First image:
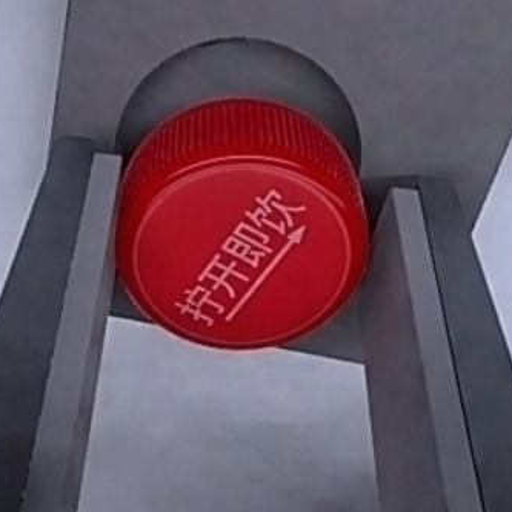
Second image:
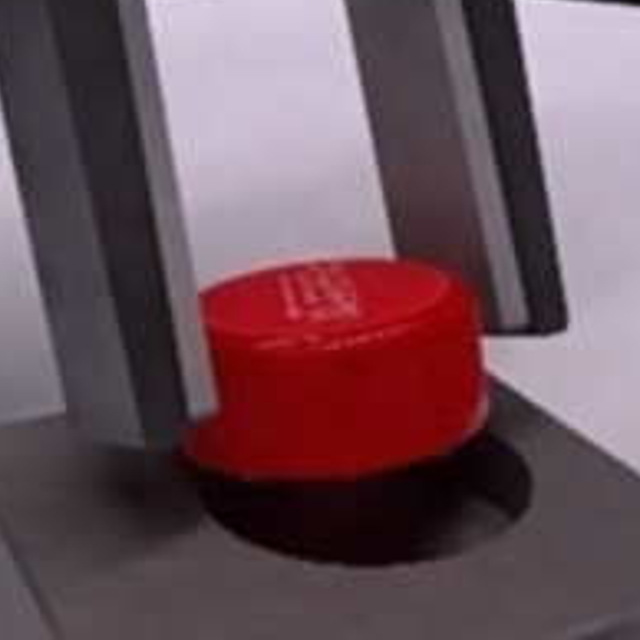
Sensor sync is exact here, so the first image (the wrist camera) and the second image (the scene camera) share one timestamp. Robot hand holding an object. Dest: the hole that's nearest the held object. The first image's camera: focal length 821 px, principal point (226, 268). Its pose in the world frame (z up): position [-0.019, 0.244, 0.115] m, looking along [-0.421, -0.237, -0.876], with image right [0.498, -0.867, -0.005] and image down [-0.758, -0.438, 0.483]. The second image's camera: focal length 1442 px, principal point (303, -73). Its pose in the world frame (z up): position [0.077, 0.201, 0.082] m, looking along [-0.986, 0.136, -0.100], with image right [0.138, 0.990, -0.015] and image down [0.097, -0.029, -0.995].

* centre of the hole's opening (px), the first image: (237, 161)
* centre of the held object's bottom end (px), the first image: (239, 205)
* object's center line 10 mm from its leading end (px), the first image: (241, 249)
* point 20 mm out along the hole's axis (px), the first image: (239, 230)
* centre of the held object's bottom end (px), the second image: (333, 421)
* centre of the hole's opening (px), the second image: (364, 476)
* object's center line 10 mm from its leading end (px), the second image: (323, 319)
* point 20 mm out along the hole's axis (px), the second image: (362, 271)
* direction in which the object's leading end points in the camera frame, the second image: [0.10, 0.99, 0.02]
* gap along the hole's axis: 0.0039 m
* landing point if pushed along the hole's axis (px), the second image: (333, 460)
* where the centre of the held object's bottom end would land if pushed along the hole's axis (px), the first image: (238, 193)
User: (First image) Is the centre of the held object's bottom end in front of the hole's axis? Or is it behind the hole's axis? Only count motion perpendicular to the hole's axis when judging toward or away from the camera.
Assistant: behind
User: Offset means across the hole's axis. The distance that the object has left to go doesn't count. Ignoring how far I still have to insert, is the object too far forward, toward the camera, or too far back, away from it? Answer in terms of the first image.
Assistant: It's too far back.
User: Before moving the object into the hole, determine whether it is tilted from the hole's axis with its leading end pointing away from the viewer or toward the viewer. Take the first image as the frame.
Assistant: toward
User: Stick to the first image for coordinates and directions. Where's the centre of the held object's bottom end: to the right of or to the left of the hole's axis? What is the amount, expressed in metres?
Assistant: 0.0000 m
